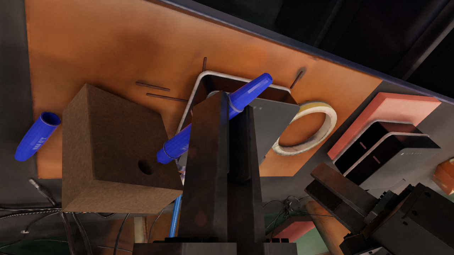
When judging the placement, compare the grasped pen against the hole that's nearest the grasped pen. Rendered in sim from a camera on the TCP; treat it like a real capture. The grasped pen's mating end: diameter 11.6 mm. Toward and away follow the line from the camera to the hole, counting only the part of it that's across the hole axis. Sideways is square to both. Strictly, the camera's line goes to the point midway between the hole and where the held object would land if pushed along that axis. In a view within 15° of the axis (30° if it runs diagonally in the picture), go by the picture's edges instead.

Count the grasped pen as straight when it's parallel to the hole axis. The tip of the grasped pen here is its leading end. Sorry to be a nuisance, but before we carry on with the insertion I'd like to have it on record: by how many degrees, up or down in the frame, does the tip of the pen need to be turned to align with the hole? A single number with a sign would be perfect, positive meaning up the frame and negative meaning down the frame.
-3°
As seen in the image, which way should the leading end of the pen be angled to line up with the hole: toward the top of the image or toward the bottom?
bottom
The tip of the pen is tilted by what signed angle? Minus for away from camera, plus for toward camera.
-15°
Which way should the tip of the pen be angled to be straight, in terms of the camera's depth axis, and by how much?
Toward the camera, 15°
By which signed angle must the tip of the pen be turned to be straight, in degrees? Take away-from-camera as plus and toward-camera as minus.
-15°
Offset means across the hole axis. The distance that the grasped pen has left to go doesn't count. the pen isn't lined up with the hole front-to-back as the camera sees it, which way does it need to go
forward, toward the camera
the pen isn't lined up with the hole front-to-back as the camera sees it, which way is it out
back, away from the camera
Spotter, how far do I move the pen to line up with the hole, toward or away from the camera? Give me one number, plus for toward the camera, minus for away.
+8 mm
